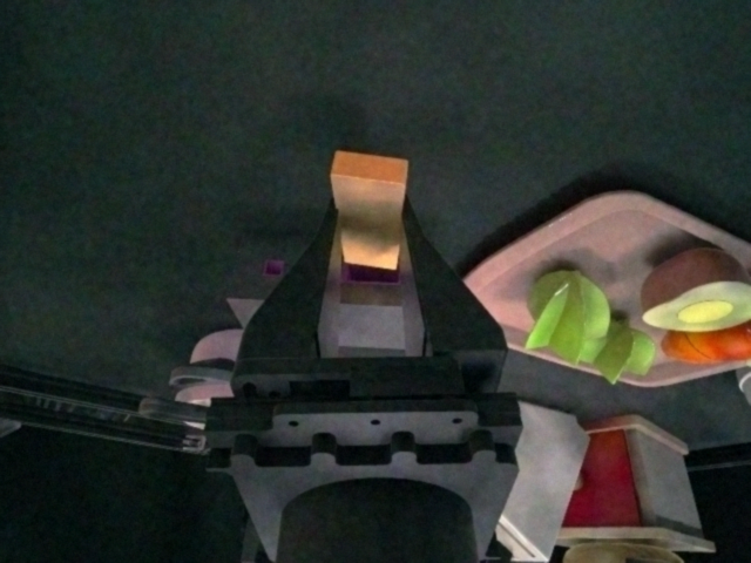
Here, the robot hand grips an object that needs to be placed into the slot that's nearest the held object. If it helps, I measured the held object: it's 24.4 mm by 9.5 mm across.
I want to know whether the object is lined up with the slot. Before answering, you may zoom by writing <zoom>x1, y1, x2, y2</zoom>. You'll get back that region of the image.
<zoom>250, 70, 510, 330</zoom>
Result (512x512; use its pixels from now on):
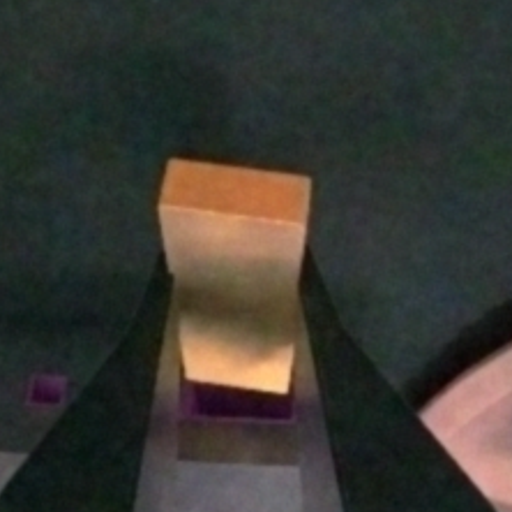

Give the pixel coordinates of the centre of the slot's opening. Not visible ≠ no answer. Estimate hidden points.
(242, 399)

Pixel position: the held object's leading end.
(239, 368)

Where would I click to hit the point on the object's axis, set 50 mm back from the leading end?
(237, 265)

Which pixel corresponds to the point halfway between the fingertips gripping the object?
(239, 270)

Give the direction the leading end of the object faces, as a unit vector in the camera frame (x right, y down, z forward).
[0.00, 0.34, 0.94]

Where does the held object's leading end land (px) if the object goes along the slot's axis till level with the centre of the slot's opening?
(241, 409)

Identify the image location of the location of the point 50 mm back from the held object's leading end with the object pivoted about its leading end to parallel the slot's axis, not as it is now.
(233, 225)

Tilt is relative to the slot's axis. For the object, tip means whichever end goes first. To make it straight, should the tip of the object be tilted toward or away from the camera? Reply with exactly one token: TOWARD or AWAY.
TOWARD

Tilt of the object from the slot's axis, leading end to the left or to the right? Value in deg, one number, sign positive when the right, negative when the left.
0

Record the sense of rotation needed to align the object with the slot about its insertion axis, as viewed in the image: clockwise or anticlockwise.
anticlockwise

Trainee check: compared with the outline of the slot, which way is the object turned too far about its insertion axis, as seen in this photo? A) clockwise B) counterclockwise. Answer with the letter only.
A

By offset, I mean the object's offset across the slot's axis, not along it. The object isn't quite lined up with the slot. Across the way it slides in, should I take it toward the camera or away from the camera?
away

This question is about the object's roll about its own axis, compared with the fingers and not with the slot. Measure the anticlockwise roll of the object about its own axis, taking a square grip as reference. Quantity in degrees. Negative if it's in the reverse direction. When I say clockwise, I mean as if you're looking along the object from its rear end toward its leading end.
-10
